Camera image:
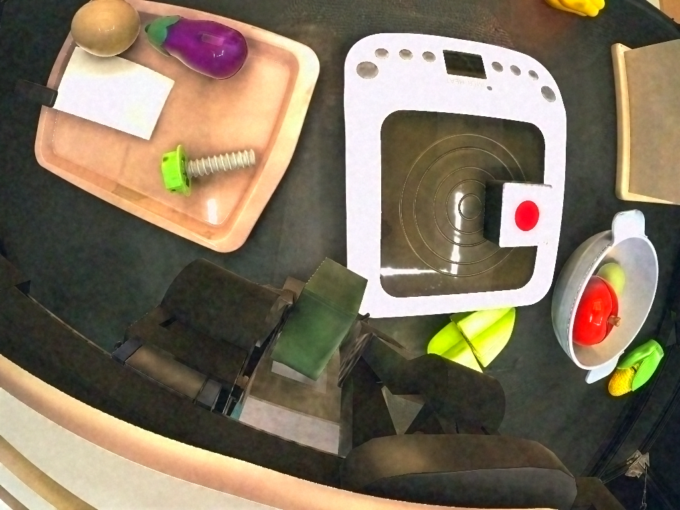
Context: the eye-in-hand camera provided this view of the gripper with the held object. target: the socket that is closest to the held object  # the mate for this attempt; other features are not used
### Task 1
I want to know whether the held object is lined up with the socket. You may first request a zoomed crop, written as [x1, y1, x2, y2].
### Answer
[230, 240, 410, 420]
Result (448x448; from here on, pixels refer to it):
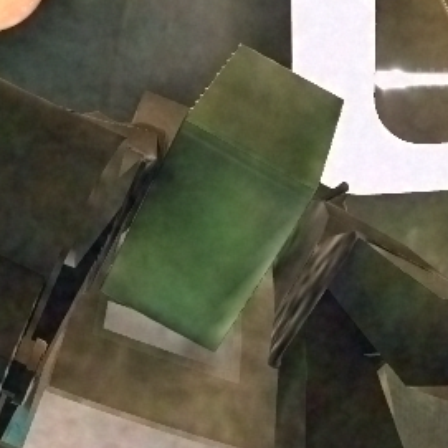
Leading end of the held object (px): x=185, y=266
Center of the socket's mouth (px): x=176, y=287
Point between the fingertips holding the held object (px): x=224, y=187
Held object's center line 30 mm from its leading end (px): x=255, y=141
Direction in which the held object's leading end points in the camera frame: [-0.44, 0.83, 0.35]
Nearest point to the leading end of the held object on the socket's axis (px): x=185, y=266
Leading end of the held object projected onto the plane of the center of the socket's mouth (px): x=176, y=287

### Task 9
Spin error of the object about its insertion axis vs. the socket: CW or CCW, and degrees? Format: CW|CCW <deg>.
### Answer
CW 11

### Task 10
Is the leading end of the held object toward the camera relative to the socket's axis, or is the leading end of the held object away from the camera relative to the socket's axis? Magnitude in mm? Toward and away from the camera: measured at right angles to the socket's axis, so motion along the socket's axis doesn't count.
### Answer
Toward, 0.1 mm

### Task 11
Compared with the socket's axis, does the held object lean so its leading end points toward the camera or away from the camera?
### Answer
Away

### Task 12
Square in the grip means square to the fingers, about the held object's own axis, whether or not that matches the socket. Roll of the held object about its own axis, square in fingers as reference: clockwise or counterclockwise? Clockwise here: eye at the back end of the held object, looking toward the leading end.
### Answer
Clockwise

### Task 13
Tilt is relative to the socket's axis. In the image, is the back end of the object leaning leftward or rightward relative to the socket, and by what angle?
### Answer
Rightward, 3°

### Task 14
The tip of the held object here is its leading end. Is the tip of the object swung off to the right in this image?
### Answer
No.

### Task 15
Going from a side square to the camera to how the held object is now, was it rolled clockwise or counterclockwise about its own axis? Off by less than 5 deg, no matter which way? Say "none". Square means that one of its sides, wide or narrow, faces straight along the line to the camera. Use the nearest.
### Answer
none
